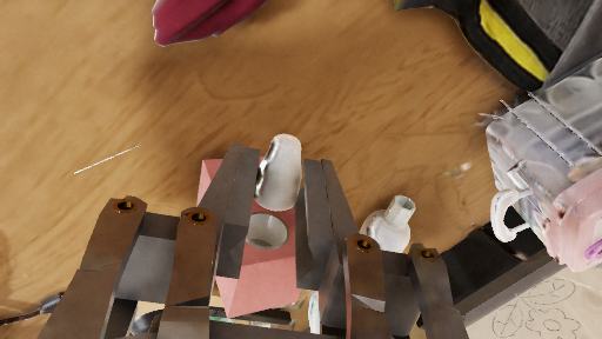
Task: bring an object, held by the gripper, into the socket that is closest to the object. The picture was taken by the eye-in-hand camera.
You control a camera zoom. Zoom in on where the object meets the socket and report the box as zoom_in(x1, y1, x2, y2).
zoom_in(190, 110, 370, 290)
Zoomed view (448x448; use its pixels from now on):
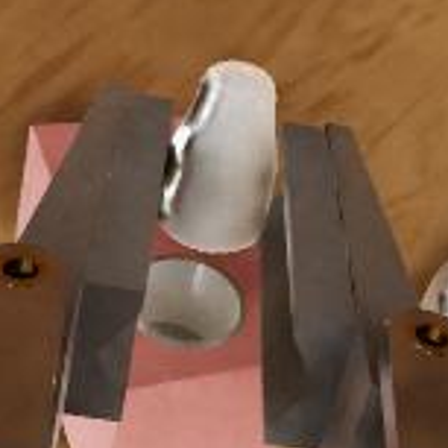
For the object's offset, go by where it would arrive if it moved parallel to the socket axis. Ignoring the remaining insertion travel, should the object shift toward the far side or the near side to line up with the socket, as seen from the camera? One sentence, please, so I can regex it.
It should shift toward the near side.
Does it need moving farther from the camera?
No.
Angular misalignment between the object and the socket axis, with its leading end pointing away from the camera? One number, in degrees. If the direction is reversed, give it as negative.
-6.2
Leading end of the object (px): (207, 223)
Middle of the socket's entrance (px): (185, 299)
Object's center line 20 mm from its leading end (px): (231, 127)
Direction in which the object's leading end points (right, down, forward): [-0.24, 0.83, 0.50]
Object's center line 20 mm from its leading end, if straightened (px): (233, 135)
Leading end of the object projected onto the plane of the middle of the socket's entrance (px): (188, 287)
